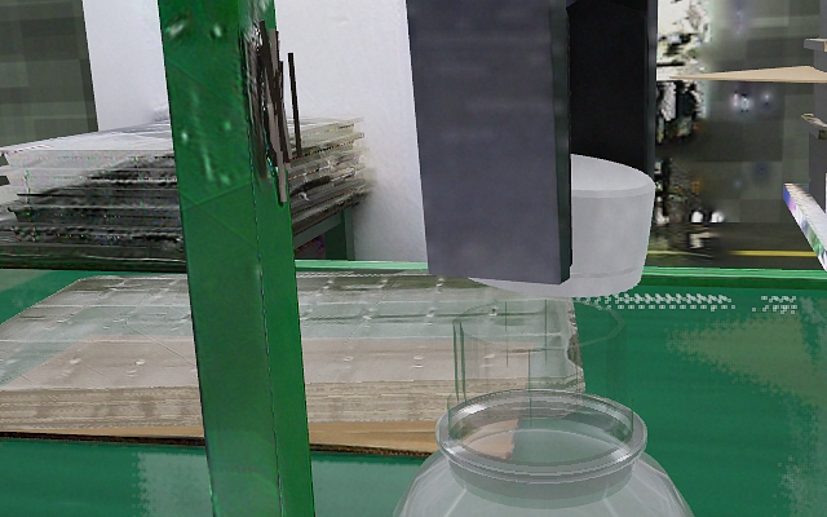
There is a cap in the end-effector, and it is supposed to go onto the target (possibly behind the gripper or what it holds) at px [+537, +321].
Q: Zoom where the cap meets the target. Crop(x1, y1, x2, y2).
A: crop(360, 110, 720, 470)
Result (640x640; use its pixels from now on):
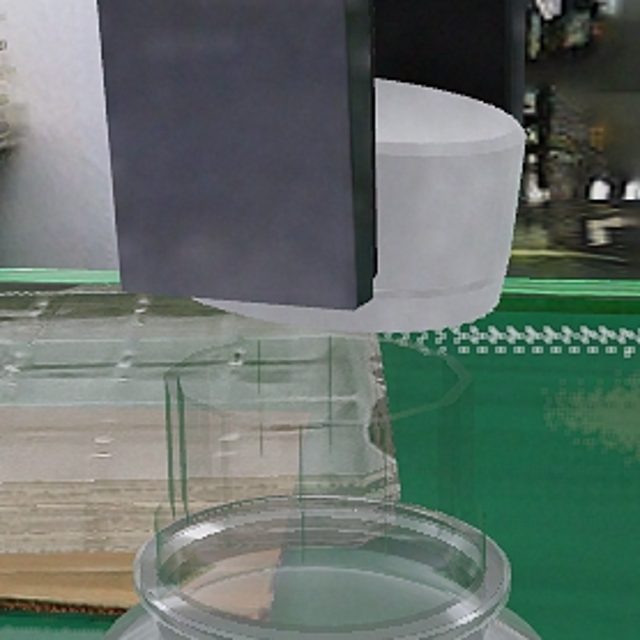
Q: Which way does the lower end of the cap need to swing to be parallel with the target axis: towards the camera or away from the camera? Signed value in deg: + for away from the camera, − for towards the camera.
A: -3
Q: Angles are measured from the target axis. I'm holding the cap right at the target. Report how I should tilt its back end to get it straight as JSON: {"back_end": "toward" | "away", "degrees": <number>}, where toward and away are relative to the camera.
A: {"back_end": "away", "degrees": 3}
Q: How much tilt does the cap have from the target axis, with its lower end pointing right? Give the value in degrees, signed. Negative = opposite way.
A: -8
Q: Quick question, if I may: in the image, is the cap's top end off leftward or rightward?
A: It is off 8° rightward.
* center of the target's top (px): (316, 375)
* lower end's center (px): (317, 272)
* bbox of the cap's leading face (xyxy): [138, 222, 500, 333]
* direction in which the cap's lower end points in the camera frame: [-0.08, 0.95, 0.29]
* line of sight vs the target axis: 72°
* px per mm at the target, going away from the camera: 2.8
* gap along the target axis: 11.4 mm
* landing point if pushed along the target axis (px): (318, 374)
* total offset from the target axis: 0.5 mm
